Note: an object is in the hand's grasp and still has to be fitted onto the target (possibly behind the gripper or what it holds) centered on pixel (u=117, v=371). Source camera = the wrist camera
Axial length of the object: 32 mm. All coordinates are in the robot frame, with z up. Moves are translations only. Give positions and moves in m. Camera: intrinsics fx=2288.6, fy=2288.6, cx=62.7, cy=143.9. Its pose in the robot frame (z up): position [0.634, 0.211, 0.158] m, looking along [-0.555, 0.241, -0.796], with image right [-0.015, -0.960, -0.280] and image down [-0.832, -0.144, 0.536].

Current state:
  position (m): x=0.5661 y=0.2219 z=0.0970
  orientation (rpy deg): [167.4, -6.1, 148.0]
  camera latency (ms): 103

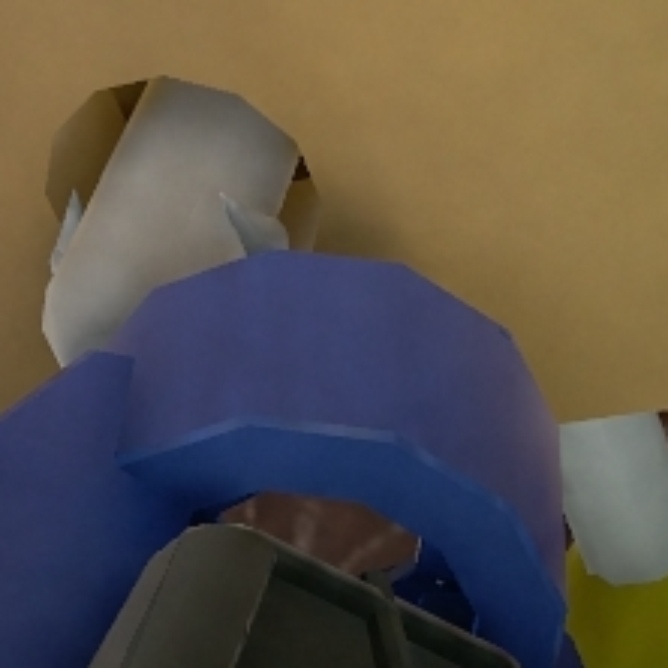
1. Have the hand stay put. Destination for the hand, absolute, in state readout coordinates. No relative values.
x=0.5661 y=0.2219 z=0.0970
